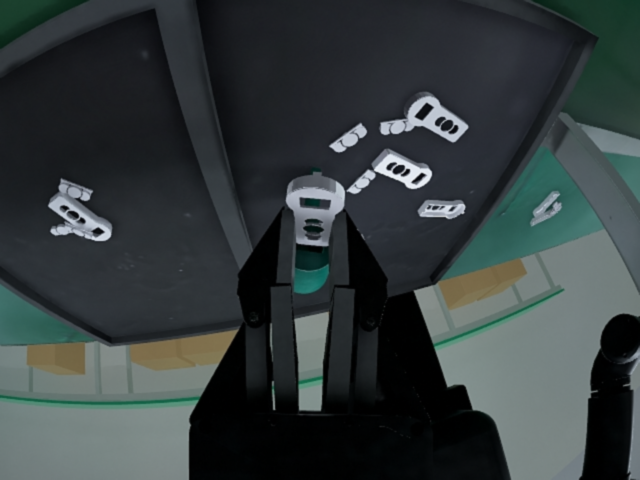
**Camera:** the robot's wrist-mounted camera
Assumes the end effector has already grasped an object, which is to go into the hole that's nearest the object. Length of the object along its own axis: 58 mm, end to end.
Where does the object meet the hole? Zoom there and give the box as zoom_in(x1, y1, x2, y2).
zoom_in(230, 150, 390, 310)
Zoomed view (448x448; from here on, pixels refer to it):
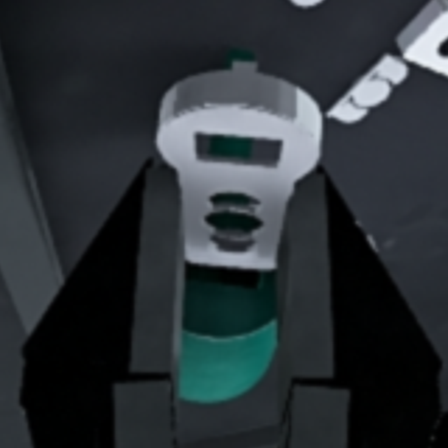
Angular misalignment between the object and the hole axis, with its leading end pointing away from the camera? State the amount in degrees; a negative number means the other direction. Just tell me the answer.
+10
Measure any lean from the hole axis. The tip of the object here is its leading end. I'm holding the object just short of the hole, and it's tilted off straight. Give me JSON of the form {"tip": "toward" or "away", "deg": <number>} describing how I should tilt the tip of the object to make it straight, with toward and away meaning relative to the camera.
{"tip": "toward", "deg": 10}
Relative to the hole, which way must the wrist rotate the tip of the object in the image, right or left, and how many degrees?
Left, 4 degrees
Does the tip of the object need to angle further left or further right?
Further left
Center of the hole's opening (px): (217, 265)
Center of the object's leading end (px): (232, 249)
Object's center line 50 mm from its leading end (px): (240, 113)
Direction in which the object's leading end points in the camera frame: [-0.04, 0.39, 0.92]
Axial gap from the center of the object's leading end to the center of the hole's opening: 4.0 mm
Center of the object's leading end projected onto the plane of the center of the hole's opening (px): (230, 259)
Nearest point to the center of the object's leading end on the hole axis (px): (219, 254)
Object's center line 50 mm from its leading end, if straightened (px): (270, 73)
